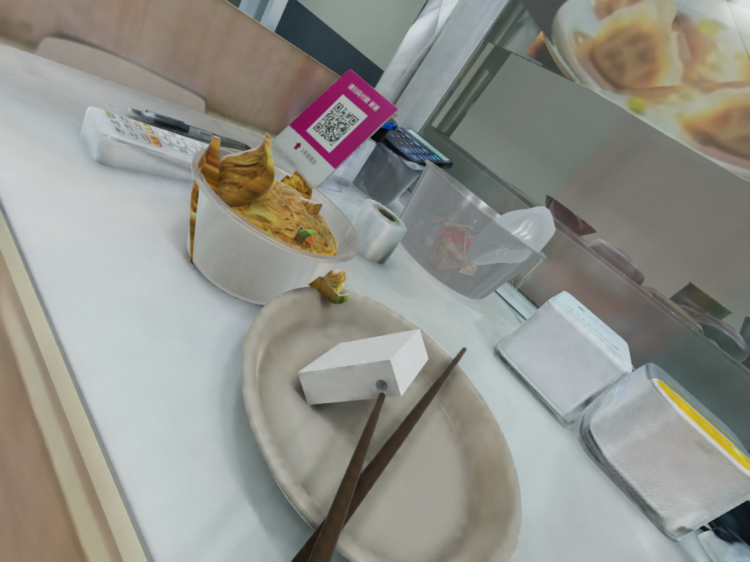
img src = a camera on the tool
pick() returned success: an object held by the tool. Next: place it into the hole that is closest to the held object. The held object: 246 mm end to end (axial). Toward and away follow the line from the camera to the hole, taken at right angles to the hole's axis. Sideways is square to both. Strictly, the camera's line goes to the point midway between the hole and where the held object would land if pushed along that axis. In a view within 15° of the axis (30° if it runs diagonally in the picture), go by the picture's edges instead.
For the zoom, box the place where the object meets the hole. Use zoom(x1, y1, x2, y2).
zoom(330, 350, 430, 450)
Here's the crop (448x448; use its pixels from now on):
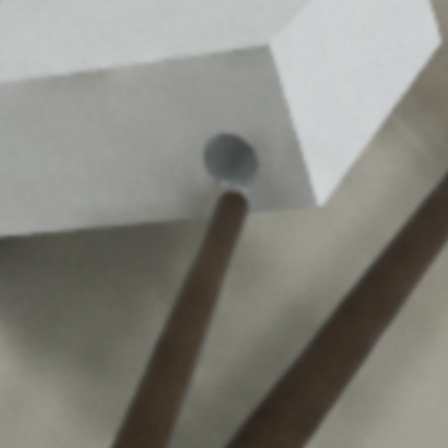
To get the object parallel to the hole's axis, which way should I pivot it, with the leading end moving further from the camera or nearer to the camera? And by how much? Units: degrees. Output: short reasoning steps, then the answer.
Leading end at x=235, y=200
30 mm back along its center line: x=178, y=351
If it were straight, that would be at x=118, y=341
The difference has a component of 29.3 px nearer to the camera
At about 7.9 px/mm, that's 29.3 / 7.9 = 3.7 mm
Its back end leans asin(3.7 / 30) = 7° that way, so its leading end points further from the camera
So: nearer, 7 degrees
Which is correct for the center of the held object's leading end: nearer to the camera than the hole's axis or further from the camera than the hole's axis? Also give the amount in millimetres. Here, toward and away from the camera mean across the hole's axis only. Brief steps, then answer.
Leading end at x=235, y=200, hole at x=230, y=160
Gap along the axis ≈ 1.6 mm
Pushed straight in, it lands at x=241, y=193
Its miss has a component of 16.8 px further from the camera
Scale that way ≈ 7.09 px/mm
Offset = 16.8 / 7.09 = 2.4 mm
So: further, 2.4 mm
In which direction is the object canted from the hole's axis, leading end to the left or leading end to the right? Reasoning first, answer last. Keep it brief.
Leading end at x=235, y=200
30 mm back along its center line: x=178, y=351
If it were straight, that would be at x=118, y=341
The difference has a component of 51.9 px to the right
At about 10.41 px/mm, that's 51.9 / 10.41 = 5.0 mm
Its back end leans asin(5.0 / 30) = 10° that way, so its leading end points to the left
So: left
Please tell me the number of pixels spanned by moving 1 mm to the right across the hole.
8.8
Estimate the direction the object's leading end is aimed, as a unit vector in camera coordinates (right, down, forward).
[0.21, -0.20, 0.96]
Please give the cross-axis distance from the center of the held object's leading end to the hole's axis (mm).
4.1 mm
